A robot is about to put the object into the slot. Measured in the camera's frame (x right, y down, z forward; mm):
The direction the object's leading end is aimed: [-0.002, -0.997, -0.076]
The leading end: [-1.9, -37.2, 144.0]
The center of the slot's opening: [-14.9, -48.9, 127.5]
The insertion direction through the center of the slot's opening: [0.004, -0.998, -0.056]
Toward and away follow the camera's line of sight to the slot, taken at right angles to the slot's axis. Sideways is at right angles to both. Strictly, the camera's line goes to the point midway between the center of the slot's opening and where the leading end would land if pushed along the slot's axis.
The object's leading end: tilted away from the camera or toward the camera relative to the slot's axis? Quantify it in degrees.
Toward, 1°
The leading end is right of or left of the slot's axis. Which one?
Right
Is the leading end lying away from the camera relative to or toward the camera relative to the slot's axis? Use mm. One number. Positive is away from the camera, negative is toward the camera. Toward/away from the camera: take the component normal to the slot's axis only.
15
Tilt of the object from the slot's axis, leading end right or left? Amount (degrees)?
0°
